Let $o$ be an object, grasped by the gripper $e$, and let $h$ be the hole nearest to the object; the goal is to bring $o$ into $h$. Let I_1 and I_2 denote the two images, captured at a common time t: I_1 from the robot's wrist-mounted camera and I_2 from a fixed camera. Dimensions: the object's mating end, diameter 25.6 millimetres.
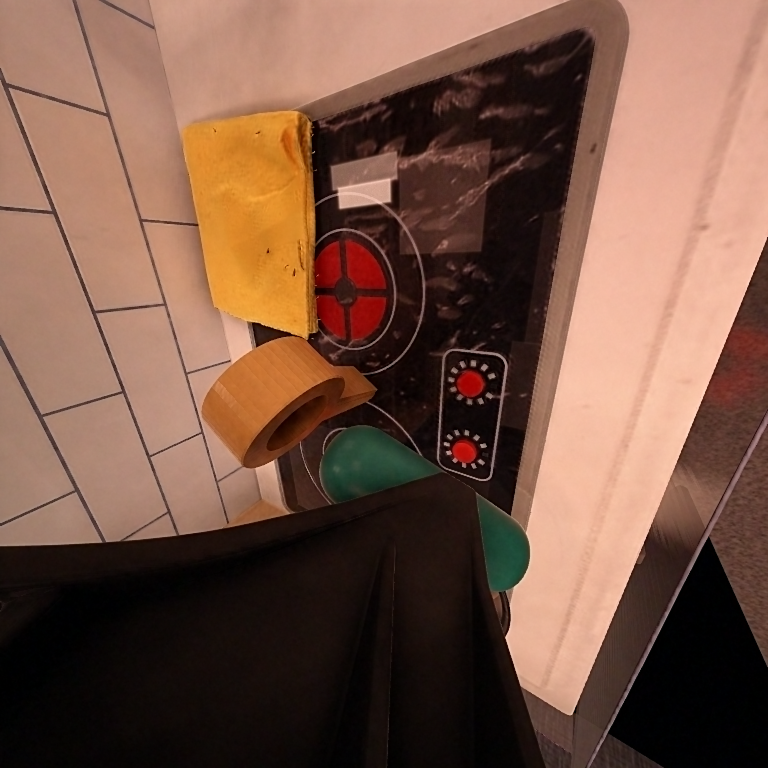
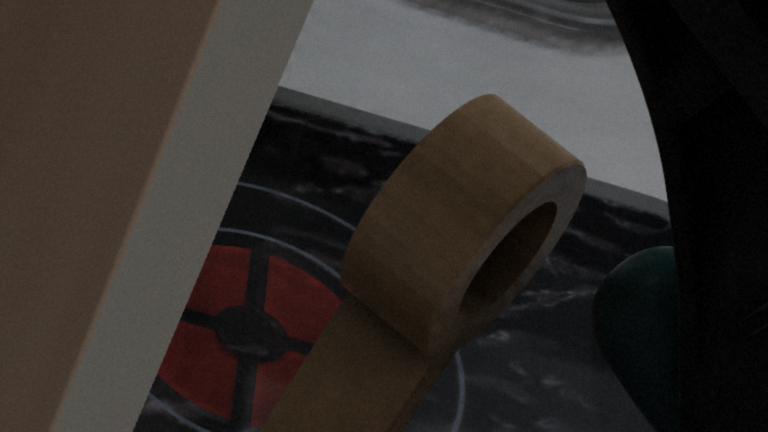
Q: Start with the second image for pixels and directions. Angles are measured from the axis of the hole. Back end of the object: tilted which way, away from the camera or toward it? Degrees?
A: Away from the camera, 11.4°

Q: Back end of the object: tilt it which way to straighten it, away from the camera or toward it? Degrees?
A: Toward the camera, 11.4°

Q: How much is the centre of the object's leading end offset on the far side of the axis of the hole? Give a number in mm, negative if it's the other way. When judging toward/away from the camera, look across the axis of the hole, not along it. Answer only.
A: 4.6

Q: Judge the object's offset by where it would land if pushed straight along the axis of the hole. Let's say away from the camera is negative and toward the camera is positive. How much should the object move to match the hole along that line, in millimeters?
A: +4.6 mm

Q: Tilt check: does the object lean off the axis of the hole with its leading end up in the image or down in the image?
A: up

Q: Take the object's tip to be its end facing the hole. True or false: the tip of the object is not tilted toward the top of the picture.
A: False
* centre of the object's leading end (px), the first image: (327, 445)
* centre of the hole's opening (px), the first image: (299, 423)
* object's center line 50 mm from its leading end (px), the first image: (463, 531)
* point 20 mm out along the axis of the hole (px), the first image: (338, 464)
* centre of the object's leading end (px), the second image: (620, 263)
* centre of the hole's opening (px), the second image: (508, 261)
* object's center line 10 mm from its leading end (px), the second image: (654, 307)
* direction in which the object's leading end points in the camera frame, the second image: [-0.61, -0.79, 0.08]
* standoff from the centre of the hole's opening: 15.1 mm
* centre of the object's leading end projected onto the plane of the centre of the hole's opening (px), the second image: (555, 212)
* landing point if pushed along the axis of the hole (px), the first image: (295, 411)

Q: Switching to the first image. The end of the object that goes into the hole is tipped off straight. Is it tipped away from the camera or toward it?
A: toward
